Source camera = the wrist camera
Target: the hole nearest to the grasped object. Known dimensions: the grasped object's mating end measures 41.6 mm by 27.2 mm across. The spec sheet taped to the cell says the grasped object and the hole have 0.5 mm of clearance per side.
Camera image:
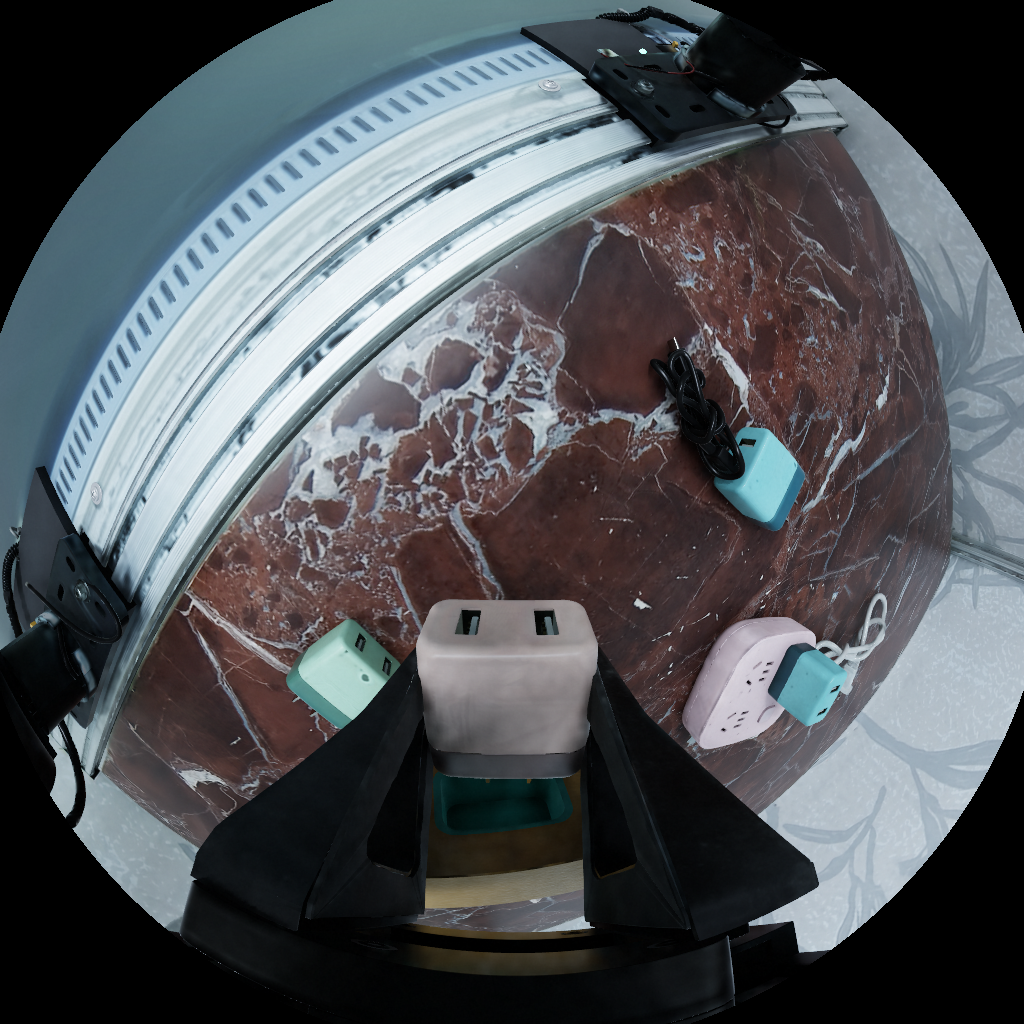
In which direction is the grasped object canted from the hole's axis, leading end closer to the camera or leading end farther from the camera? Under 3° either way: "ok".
ok
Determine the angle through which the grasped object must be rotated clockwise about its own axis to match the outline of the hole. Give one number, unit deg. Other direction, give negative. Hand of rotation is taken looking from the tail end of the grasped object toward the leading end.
-10
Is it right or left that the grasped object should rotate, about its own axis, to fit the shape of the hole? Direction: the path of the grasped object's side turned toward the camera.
Right
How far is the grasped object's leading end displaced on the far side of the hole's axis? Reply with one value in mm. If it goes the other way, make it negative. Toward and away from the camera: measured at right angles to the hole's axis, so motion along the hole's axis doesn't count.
-5
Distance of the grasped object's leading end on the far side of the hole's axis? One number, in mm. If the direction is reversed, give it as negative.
-5
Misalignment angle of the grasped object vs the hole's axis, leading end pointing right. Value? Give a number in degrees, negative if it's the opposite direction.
+1
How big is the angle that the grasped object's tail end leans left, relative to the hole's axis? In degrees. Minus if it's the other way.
+1
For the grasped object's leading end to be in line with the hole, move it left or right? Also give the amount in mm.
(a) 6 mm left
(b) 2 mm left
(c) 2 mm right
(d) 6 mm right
b
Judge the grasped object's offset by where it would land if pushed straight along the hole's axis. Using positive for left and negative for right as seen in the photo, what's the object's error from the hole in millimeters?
-2 mm
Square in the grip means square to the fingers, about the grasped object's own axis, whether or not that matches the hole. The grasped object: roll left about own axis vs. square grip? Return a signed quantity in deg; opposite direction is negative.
-1
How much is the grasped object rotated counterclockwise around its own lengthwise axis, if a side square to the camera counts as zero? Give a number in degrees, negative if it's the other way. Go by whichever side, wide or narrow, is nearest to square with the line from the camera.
-1
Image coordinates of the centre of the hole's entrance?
[500, 795]
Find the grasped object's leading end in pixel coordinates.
[508, 777]
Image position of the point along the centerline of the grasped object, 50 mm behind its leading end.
[507, 659]
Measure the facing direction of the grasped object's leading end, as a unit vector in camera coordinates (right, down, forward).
[0.00, 0.97, 0.23]
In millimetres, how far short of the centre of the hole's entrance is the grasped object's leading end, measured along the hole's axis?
19 mm
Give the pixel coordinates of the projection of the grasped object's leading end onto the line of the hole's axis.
[501, 766]
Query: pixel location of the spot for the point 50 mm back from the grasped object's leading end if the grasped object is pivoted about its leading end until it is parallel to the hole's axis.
[512, 658]
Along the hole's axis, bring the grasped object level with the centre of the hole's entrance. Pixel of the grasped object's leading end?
[507, 806]
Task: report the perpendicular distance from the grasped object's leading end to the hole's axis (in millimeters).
5 mm
